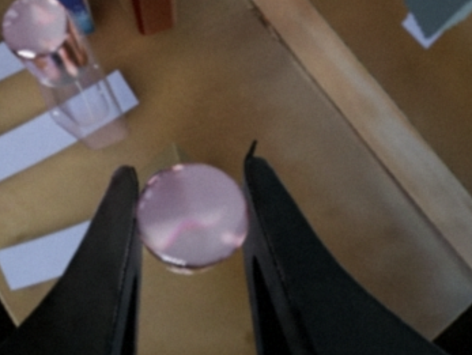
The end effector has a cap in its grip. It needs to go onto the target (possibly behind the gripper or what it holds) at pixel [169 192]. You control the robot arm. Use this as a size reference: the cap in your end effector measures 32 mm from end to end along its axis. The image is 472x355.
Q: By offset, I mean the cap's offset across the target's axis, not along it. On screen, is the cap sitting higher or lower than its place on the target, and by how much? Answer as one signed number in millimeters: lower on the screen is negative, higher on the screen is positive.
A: -10 mm

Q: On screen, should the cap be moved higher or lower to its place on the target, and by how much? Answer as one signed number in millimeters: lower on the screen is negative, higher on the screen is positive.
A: +10 mm

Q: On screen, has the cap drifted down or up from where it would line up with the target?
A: Down

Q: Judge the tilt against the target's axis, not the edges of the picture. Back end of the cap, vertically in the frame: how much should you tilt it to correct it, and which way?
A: 9.0°, down

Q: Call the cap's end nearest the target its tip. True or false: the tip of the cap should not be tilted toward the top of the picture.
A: False

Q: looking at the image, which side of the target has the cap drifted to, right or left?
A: right
